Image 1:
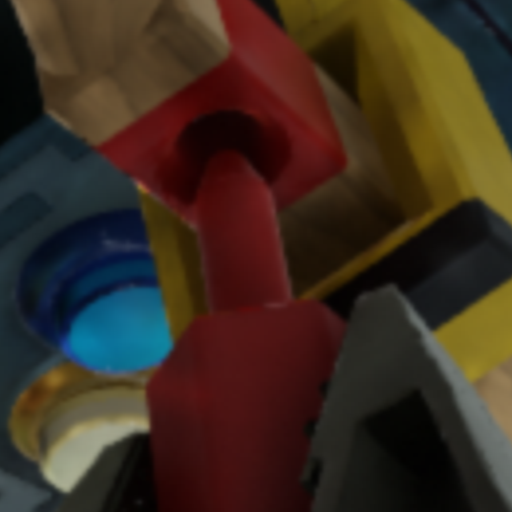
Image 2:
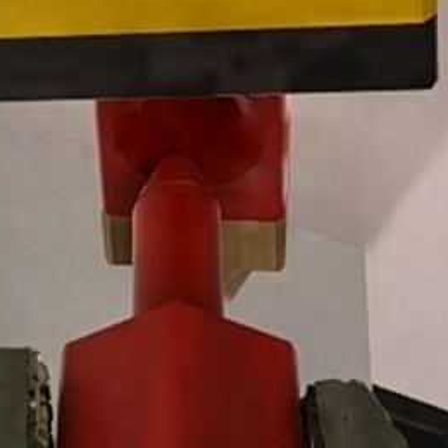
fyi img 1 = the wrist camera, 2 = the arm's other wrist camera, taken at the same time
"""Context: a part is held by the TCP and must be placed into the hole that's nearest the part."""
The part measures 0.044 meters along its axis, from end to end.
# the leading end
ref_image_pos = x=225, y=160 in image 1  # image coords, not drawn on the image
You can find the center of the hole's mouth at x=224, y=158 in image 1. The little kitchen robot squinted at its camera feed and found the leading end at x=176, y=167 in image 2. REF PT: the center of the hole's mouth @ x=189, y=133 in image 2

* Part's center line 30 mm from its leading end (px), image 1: x=275, y=451
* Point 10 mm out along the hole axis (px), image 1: x=247, y=239
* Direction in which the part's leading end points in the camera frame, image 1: [-0.14, -0.65, 0.74]
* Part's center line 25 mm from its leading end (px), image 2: x=179, y=410
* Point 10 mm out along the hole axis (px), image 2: x=180, y=219
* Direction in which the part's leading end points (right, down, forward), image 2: [0.05, -0.68, 0.73]
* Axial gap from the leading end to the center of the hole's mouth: 0.0022 m
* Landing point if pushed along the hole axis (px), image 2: x=178, y=149
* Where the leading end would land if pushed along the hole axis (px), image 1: x=220, y=143
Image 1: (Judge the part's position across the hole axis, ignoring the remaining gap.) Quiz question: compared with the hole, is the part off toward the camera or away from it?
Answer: Toward it
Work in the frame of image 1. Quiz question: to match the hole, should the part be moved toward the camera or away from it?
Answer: Away from it
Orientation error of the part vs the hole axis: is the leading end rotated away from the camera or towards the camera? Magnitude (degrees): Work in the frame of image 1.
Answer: Towards, 1 degree
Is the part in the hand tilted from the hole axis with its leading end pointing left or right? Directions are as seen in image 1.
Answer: Right
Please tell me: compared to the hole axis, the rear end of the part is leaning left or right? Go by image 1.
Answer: Left
